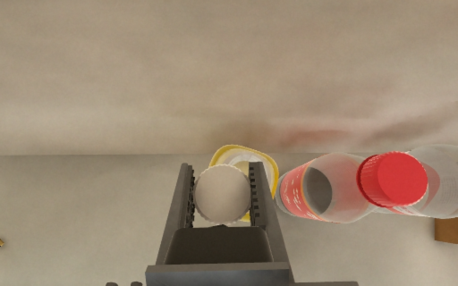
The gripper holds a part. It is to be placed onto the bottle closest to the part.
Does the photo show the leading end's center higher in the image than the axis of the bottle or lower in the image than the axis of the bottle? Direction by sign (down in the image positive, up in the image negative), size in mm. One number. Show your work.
Leading end at [223, 196], bottle at [246, 175]
Gap along the axis ≈ 10.6 mm
Pushed straight on, it lands at [223, 197]
Its miss has a component of 22.1 px down in the image
Scale that way ≈ 1.71 px/mm
Offset = 22.1 / 1.71 = 12.9 mm
Final answer: +12.9
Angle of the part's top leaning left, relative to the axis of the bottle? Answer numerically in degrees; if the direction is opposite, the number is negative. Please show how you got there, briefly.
Leading end at [223, 196]
10 mm back along its center line: [222, 194]
If it were straight, that would be at [223, 196]
The difference has a component of 0.2 px left
At about 1.96 px/mm, that's 0.2 / 1.96 = 0.1 mm
Its top leans asin(0.1 / 10) = 1° that way, so its leading end points right
Final answer: +1
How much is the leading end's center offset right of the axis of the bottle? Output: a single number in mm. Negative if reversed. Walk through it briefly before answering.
Leading end at [223, 196], bottle at [246, 175]
Gap along the axis ≈ 10.6 mm
Pushed straight on, it lands at [223, 197]
Its miss has a component of 23.7 px left
Scale that way ≈ 1.7 px/mm
Offset = 23.7 / 1.7 = 13.9 mm
Final answer: -13.9
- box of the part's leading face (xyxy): [195, 169, 250, 225]
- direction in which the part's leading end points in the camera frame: [-0.01, 0.31, 0.95]
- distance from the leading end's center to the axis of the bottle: 19.0 mm
